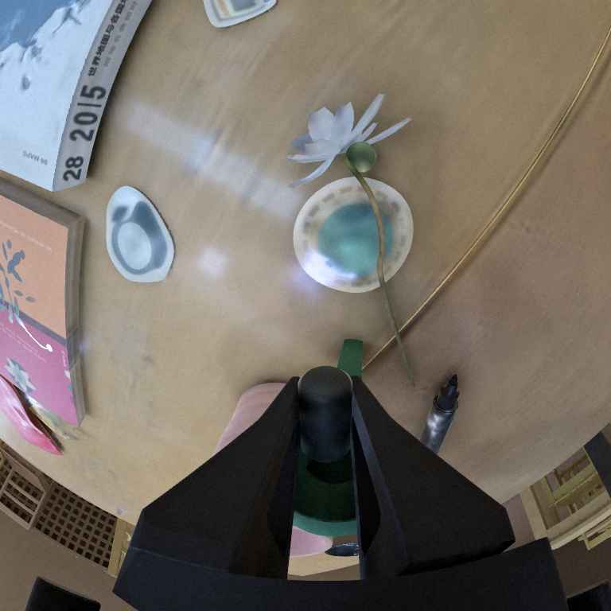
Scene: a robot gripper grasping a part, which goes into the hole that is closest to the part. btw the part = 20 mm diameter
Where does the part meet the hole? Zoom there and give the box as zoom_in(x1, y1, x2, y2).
zoom_in(250, 360, 400, 510)
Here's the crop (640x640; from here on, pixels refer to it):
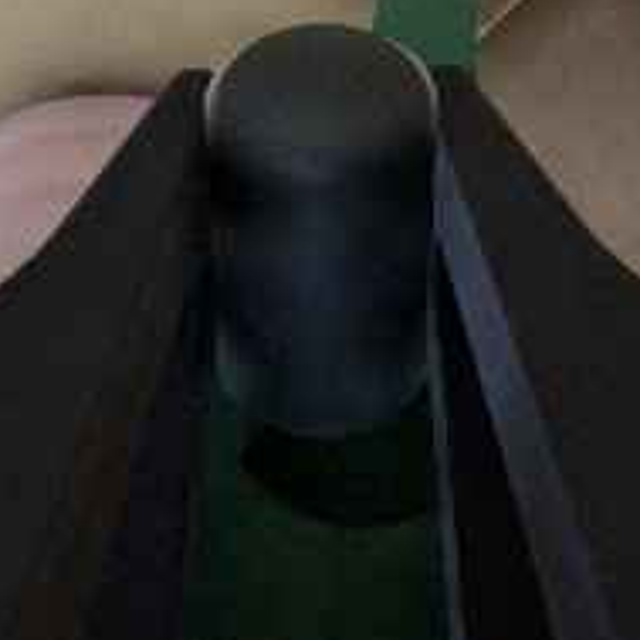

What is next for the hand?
Shift the part 4 mm right and 4 mm toward the camera. Then slide it straight in.

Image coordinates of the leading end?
(324, 354)

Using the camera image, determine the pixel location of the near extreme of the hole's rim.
(359, 526)

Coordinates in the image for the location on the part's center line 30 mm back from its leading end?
(321, 131)

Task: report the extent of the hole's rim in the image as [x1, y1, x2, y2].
[231, 310, 494, 526]

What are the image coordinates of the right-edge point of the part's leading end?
(430, 355)

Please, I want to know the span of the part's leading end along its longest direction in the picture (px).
212 px

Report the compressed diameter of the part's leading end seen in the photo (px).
166 px

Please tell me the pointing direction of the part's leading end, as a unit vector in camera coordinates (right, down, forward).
[0.05, 0.88, 0.46]

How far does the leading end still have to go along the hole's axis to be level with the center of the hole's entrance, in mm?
4 mm

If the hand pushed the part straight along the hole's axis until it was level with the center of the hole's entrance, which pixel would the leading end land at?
(323, 378)
